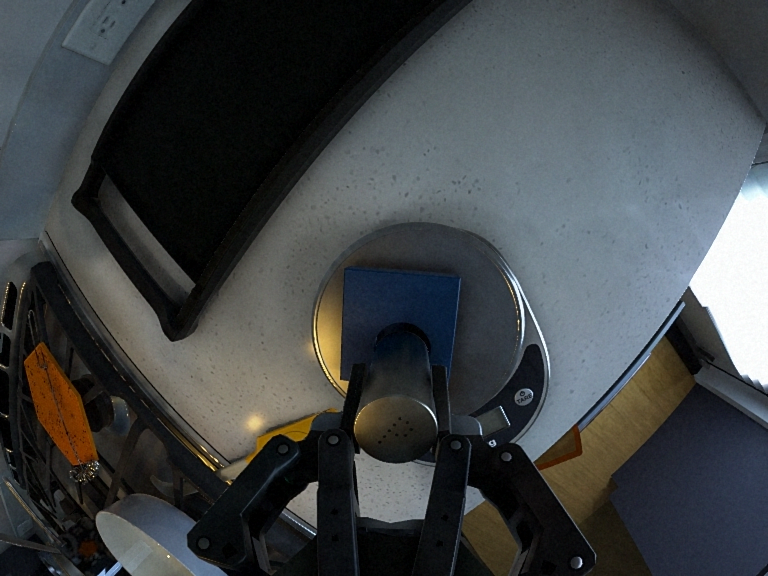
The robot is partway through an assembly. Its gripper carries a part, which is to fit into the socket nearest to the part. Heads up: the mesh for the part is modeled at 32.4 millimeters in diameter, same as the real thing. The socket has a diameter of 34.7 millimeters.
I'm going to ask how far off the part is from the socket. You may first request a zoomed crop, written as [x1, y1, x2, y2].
[290, 260, 480, 450]
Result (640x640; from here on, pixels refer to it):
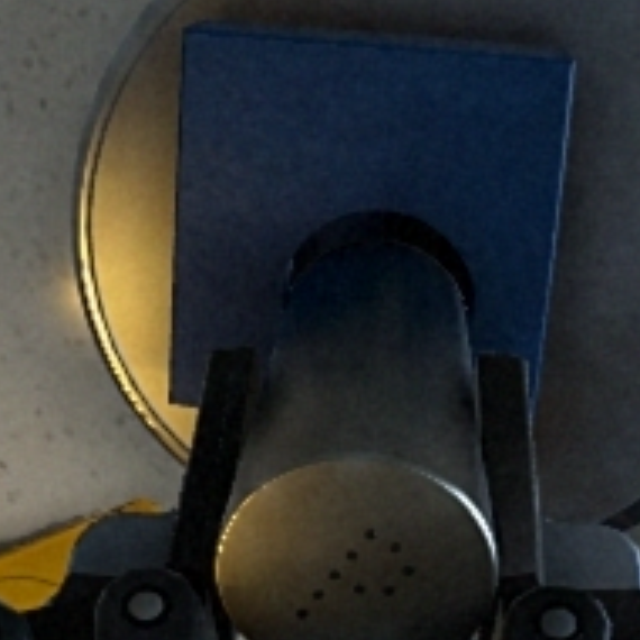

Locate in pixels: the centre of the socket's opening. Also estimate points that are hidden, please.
(377, 304)

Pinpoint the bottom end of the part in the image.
(374, 325)

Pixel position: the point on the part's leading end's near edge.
(396, 240)

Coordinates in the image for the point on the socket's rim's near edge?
(399, 213)

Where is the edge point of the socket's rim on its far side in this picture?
(355, 390)

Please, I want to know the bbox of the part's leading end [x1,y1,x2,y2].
[283, 237, 466, 409]

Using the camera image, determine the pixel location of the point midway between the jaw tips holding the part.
(368, 392)

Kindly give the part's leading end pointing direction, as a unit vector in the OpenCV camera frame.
[0.07, -0.16, 0.98]

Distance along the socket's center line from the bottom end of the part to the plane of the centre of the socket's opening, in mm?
4.5 mm

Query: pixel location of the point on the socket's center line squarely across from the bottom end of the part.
(375, 312)

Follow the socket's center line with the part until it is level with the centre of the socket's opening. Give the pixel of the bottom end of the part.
(377, 317)

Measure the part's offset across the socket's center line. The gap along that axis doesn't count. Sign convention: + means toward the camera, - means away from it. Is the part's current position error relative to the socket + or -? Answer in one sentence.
The error is -.

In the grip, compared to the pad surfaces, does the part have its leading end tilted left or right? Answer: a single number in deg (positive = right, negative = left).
0

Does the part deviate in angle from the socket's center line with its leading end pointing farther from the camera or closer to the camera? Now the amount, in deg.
0 deg
